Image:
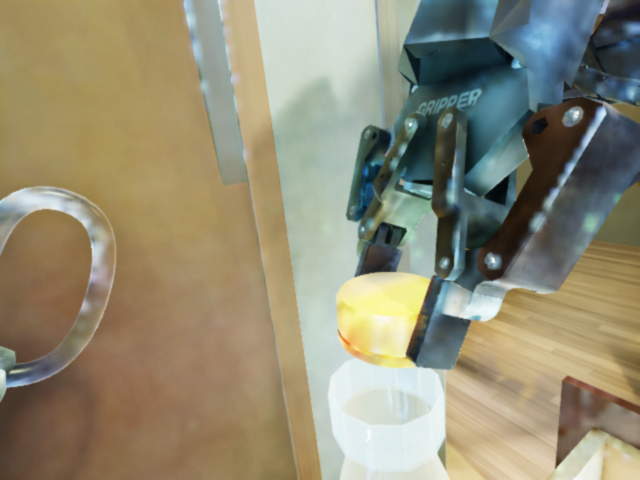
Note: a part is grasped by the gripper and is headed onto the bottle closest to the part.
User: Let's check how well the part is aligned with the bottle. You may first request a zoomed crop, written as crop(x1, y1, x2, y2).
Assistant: crop(230, 220, 490, 480)
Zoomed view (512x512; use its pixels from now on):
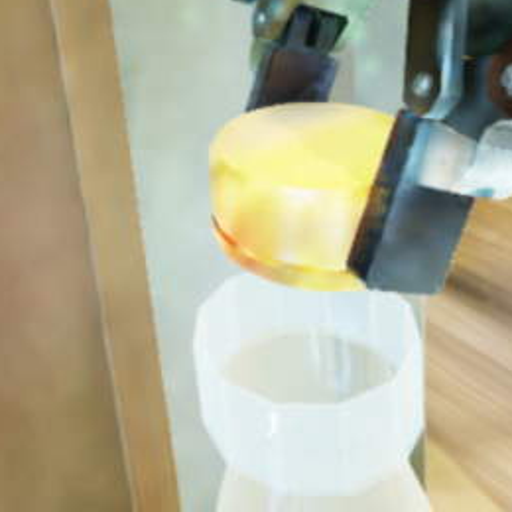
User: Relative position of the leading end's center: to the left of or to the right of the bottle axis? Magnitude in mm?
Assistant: right, 5.3 mm
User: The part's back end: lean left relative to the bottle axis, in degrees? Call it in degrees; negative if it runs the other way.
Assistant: -1.9
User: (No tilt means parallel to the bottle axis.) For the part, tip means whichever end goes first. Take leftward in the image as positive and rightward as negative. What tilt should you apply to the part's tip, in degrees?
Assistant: -1.9°
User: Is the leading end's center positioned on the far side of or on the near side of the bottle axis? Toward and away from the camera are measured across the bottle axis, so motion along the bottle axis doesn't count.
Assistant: far side
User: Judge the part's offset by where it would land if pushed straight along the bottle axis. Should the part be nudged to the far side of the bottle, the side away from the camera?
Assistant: No
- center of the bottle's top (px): (302,323)
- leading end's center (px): (319,228)
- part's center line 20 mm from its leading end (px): (317,154)
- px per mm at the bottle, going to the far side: 3.1
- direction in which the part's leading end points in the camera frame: [0.08, 0.96, 0.26]
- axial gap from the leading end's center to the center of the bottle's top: 6.1 mm
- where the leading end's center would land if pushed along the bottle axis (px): (320,249)
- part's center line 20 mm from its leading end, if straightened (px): (314,155)
